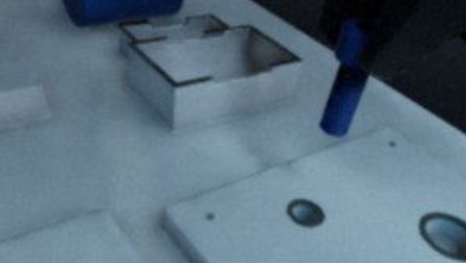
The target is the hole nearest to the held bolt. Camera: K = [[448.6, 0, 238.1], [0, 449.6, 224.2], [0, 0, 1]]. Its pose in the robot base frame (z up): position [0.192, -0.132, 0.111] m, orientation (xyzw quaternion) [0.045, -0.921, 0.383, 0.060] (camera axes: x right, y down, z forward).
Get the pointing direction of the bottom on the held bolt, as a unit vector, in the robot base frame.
[0.01, 0.00, -1.00]
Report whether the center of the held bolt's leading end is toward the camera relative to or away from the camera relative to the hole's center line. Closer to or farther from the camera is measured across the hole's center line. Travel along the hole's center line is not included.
Away
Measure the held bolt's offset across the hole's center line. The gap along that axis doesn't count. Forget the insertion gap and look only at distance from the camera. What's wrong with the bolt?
Too far from the camera.
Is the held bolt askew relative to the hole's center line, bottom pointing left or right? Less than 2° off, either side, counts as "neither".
neither
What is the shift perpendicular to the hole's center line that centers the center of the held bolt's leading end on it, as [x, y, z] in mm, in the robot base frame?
[0.5, 3.0, 0.0]
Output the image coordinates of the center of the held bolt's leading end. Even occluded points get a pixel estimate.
[333, 129]
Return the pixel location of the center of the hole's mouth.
[305, 212]
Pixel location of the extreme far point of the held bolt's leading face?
[335, 122]
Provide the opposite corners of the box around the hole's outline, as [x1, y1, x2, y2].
[292, 203, 318, 222]
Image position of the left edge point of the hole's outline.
[292, 208]
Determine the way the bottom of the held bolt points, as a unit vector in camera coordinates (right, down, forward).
[-0.16, 0.70, 0.70]
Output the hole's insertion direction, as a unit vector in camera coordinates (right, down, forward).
[-0.15, 0.70, 0.70]
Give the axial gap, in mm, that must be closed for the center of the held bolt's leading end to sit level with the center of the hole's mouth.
30 mm
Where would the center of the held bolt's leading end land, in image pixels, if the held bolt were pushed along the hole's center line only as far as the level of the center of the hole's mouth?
[306, 206]
